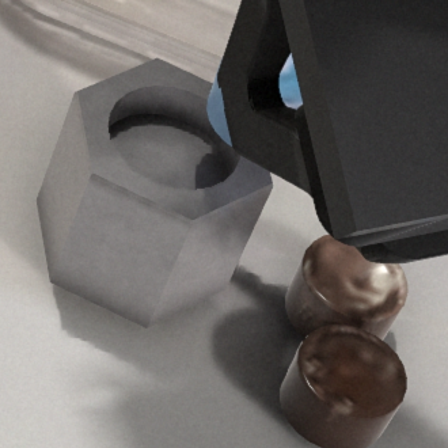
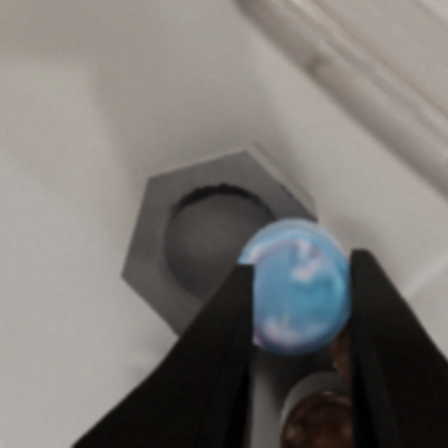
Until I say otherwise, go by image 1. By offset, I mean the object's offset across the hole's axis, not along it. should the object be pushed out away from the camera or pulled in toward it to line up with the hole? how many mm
pulled in toward the camera, 6.6 mm
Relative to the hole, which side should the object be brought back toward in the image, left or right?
Left
